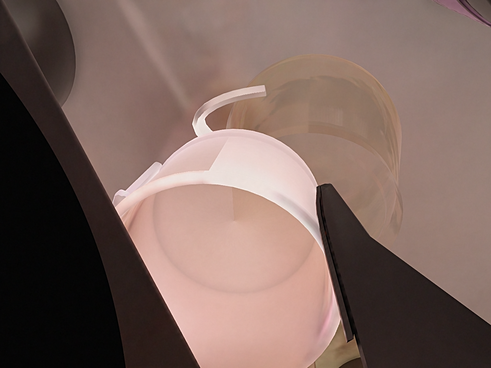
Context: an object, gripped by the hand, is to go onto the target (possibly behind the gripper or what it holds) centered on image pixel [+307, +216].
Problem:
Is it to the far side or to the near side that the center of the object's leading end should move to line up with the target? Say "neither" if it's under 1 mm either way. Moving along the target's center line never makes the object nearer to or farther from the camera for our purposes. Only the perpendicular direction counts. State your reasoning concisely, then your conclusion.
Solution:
Leading end at (237, 210), target at (307, 216)
Gap along the axis ≈ 10.2 mm
Pushed straight on, it lands at (241, 196)
Its miss has a component of 8.8 px to the near side
Scale that way ≈ 2.08 px/mm
Offset = 8.8 / 2.08 = 4.2 mm
So: far side

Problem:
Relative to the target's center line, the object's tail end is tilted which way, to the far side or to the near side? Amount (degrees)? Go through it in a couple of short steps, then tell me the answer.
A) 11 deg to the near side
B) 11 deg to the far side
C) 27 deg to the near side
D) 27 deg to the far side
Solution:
If it were straight, the object would be seen about 36° from end-on
It's seen about 25° from end-on
Its tail end leans 36 - 25 = 11° to the near side, so its leading end points to the far side
So: A

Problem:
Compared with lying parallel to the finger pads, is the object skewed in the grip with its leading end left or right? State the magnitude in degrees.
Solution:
left, 1 deg

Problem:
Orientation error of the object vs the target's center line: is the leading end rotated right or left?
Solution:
left

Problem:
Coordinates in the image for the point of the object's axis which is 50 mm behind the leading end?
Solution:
(214, 289)

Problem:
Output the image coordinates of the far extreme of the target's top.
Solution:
(293, 282)

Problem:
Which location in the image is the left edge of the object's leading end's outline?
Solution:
(155, 197)

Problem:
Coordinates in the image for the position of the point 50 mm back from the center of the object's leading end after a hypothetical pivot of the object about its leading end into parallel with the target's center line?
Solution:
(205, 313)

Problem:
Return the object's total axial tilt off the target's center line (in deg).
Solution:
10 deg
